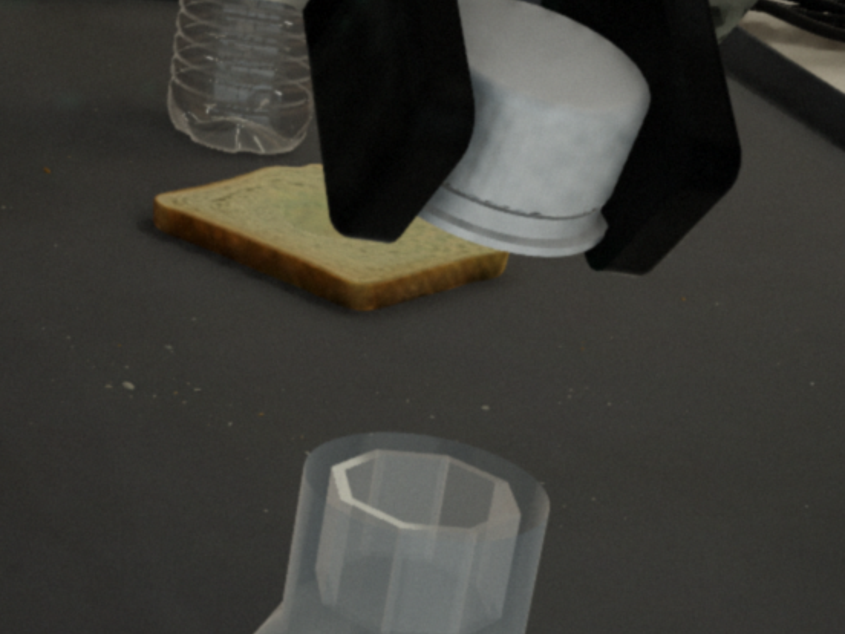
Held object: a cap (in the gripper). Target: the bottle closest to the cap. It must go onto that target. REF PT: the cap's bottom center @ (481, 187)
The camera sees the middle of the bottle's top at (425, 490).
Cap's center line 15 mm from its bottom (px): (531, 62)
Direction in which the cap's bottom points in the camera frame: [-0.29, 0.80, 0.52]
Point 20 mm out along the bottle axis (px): (455, 322)
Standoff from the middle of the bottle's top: 35.4 mm
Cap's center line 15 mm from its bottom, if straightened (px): (506, 48)
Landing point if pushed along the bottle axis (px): (427, 491)

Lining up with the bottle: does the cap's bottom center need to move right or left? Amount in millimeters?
Left, 0.2 mm

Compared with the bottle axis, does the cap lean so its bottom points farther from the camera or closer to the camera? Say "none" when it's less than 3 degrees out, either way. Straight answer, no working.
Farther

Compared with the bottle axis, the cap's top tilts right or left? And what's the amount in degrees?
Right, 11 degrees
